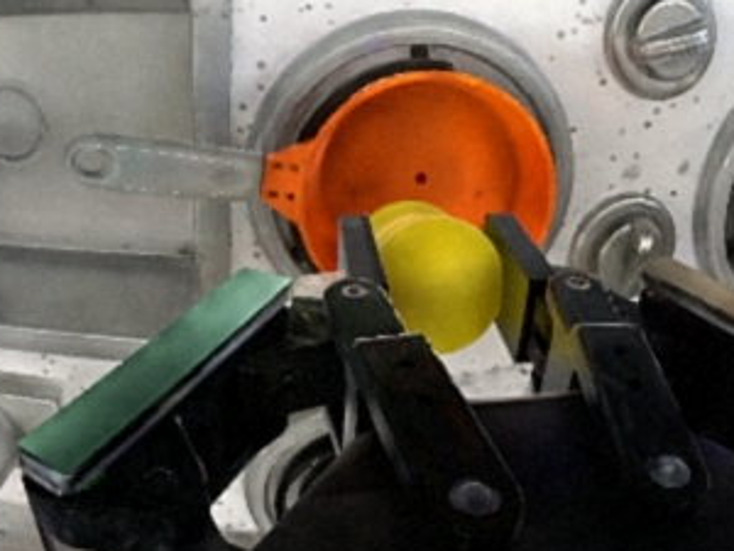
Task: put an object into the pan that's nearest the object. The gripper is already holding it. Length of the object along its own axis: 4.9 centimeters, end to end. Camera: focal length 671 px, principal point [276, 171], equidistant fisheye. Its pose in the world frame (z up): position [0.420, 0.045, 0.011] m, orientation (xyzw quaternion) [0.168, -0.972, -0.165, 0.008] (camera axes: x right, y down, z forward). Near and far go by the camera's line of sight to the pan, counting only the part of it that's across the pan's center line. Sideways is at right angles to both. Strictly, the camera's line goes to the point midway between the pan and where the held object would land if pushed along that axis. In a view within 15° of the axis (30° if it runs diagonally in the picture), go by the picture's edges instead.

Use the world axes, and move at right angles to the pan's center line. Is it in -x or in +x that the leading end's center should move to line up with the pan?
-x
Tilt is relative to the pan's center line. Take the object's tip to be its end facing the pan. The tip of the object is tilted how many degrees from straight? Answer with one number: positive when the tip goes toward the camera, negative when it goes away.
-16°
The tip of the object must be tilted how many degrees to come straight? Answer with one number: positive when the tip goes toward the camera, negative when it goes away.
+16°
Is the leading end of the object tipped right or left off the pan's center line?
left
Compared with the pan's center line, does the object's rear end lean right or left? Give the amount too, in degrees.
8° right
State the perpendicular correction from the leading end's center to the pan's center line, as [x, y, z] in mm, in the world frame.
[-9.7, -8.2, 0.0]
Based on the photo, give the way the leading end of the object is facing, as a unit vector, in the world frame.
[-0.09, 0.28, -0.95]
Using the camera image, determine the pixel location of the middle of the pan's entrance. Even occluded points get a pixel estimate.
[430, 202]
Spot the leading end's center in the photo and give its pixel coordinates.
[408, 260]
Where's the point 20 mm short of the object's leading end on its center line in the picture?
[421, 272]
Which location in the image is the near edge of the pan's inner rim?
[385, 88]
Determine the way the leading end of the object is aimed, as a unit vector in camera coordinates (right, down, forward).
[0.03, -0.03, 1.00]
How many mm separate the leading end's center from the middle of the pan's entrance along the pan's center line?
33.8 mm
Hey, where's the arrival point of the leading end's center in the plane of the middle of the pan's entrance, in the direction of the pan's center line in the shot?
[394, 215]
